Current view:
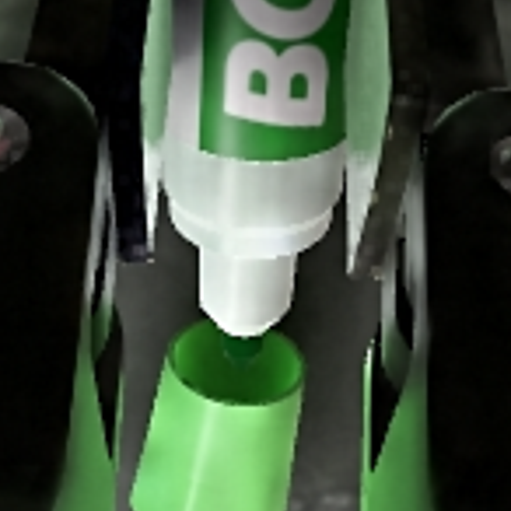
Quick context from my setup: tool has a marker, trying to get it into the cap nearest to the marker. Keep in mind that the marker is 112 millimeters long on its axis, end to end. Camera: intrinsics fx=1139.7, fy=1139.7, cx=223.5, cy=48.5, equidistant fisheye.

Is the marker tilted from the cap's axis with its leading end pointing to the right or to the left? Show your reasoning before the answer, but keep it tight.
Leading end at [240, 365]
30 mm back along its center line: [256, 112]
If it were straight, that would be at [288, 113]
The difference has a component of 32.1 px to the left
At about 10.98 px/mm, that's 32.1 / 10.98 = 2.9 mm
Its tail end leans asin(2.9 / 30) = 6° that way, so its leading end points to the right
Final answer: right
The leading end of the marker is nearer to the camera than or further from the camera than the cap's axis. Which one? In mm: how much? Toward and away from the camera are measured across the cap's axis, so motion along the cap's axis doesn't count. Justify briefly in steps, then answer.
Leading end at [240, 365], cap at [237, 359]
Gap along the axis ≈ 2.1 mm
Pushed straight in, it lands at [237, 380]
Its miss has a component of 20.3 px nearer to the camera
Scale that way ≈ 5.9 px/mm
Offset = 20.3 / 5.9 = 3.4 mm
Final answer: 3.4 mm nearer
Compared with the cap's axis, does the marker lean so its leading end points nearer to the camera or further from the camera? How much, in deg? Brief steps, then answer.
Leading end at [240, 365]
30 mm back along its center line: [256, 112]
If it were straight, that would be at [288, 113]
The difference has a component of 3.3 px nearer to the camera
At about 4.91 px/mm, that's 3.3 / 4.91 = 0.7 mm
Its tail end leans asin(0.7 / 30) = 1° that way, so its leading end points further from the camera
Final answer: 1° further
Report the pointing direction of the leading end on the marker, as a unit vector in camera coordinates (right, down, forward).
[-0.04, 0.91, 0.42]
